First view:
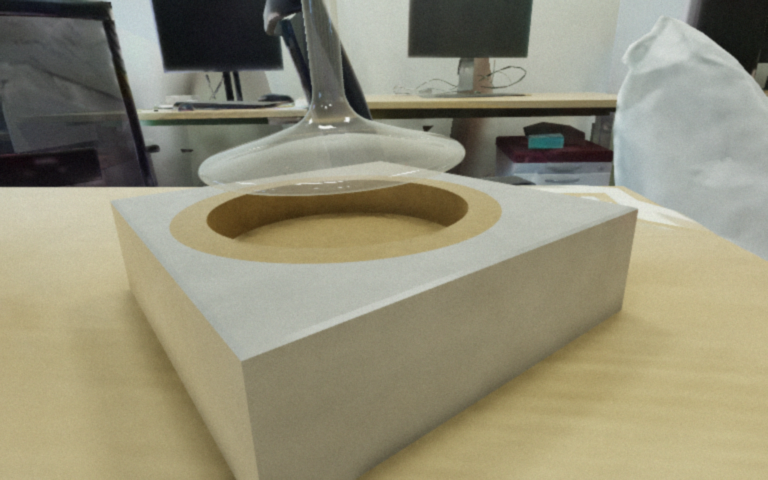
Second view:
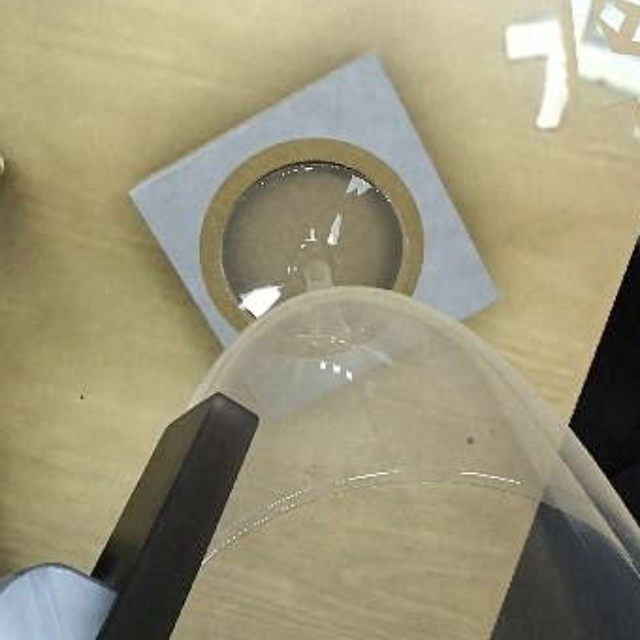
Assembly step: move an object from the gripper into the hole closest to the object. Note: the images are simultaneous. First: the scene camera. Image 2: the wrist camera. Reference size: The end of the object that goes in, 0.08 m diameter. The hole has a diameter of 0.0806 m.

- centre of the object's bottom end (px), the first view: [334, 158]
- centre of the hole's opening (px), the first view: [340, 204]
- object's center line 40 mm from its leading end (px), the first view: [320, 15]
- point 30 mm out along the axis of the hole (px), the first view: [334, 107]
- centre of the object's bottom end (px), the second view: [314, 257]
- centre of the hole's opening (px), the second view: [312, 251]
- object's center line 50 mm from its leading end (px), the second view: [323, 300]
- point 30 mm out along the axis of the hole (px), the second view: [320, 269]
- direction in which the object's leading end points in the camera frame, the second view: [0.00, -0.27, 0.96]
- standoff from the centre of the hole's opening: 14.6 mm
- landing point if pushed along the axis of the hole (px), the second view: [310, 249]
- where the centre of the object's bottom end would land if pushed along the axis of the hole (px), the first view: [337, 204]
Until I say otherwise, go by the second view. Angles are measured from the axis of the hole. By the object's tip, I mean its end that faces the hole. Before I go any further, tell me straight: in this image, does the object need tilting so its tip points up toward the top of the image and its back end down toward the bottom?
No
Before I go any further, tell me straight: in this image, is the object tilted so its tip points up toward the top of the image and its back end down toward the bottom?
Yes
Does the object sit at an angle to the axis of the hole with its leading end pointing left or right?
right
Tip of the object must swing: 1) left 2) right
1
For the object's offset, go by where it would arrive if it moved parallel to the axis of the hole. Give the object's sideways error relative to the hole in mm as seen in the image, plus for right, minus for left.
-0.9 mm
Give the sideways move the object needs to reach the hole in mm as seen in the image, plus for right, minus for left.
+0.9 mm
